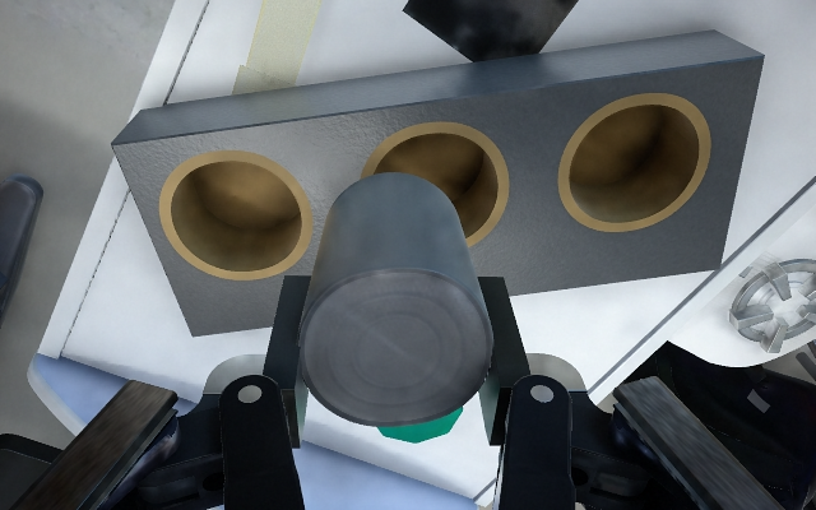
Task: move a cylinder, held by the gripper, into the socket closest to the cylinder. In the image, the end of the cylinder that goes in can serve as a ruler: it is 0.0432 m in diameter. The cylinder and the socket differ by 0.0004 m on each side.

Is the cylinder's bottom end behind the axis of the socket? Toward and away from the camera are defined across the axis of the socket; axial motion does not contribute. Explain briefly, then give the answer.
Leading end at (392, 236), socket at (434, 193)
Gap along the axis ≈ 22.7 mm
Pushed straight in, it lands at (390, 201)
Its miss has a component of 2.8 px away from the viewer
Scale that way ≈ 2.58 px/mm
Offset = 2.8 / 2.58 = 1.1 mm
Answer: Yes
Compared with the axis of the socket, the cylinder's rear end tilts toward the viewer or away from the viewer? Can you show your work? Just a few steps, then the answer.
Leading end at (392, 236)
50 mm back along its center line: (395, 324)
If it were straight, that would be at (400, 345)
The difference has a component of 19.7 px toward the viewer
At about 3.17 px/mm, that's 19.7 / 3.17 = 6.2 mm
Its rear end leans asin(6.2 / 50) = 7° that way, so its leading end points away from the viewer
Answer: Toward
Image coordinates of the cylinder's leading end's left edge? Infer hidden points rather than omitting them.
(325, 245)
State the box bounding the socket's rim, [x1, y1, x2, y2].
[369, 133, 497, 247]
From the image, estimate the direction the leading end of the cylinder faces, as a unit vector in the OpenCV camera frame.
[-0.03, -0.45, 0.89]
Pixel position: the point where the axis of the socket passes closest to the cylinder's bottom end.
(440, 227)
